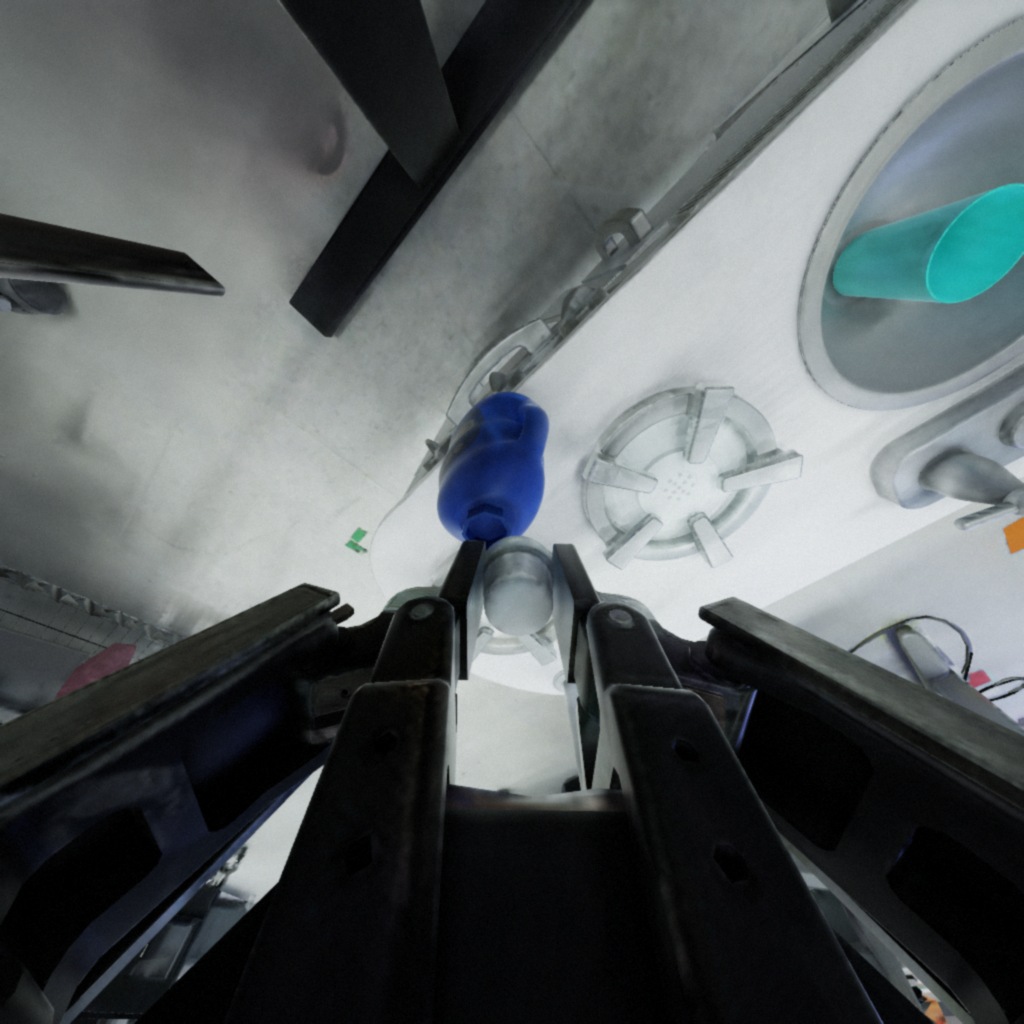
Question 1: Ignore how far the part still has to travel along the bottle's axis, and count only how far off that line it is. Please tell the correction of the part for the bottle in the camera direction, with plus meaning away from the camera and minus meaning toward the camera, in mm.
+1 mm
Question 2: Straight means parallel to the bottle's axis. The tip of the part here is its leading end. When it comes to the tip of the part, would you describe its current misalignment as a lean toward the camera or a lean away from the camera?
Away
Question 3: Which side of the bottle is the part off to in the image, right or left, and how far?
Right, 12 mm
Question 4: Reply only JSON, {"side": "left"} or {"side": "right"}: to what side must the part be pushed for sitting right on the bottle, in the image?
{"side": "left"}
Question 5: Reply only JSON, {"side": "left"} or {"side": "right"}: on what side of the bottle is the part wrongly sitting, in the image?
{"side": "right"}
